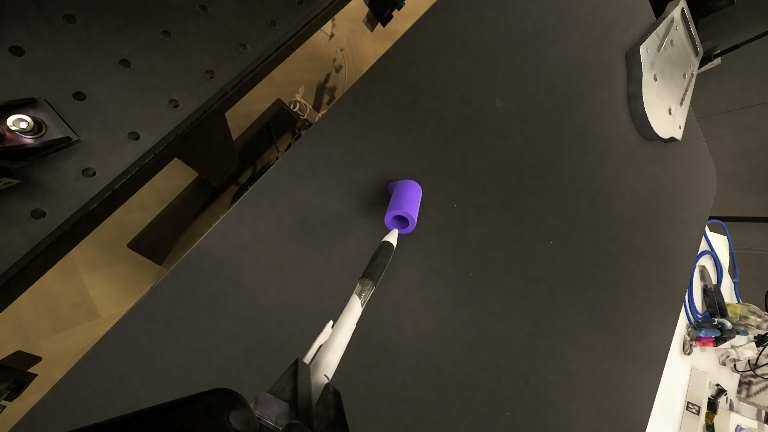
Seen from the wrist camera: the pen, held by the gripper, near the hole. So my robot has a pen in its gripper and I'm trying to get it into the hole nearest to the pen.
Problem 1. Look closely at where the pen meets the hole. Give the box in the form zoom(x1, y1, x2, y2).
zoom(360, 190, 460, 290)
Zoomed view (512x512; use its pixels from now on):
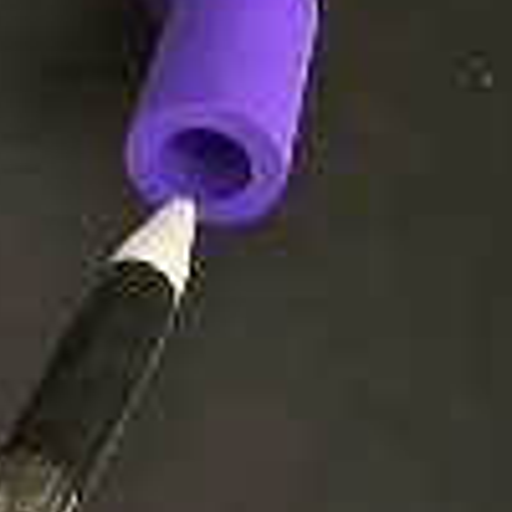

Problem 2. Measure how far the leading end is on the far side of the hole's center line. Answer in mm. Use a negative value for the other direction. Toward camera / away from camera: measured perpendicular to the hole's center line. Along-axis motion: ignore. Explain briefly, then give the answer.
Leading end at (183, 207), hole at (204, 165)
Gap along the axis ≈ 7.3 mm
Pushed straight in, it lands at (192, 174)
Its miss has a component of 11.4 px away from the camera
Scale that way ≈ 5.09 px/mm
Offset = 11.4 / 5.09 = 2.2 mm
Answer: 2.2

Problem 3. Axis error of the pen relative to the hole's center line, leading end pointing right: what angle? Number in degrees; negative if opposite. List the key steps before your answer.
Leading end at (183, 207)
50 mm back along its center line: (46, 464)
If it were straight, that would be at (101, 504)
The difference has a component of 63.1 px left
At about 8.85 px/mm, that's 63.1 / 8.85 = 7.1 mm
Its tail end leans asin(7.1 / 50) = 8° that way, so its leading end points right
Answer: 8

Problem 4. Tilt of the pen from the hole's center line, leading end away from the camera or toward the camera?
away

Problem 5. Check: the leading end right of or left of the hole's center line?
left
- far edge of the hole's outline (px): (194, 199)
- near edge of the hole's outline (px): (213, 130)
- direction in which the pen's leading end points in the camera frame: [0.34, -0.53, 0.77]
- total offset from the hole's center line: 2.6 mm
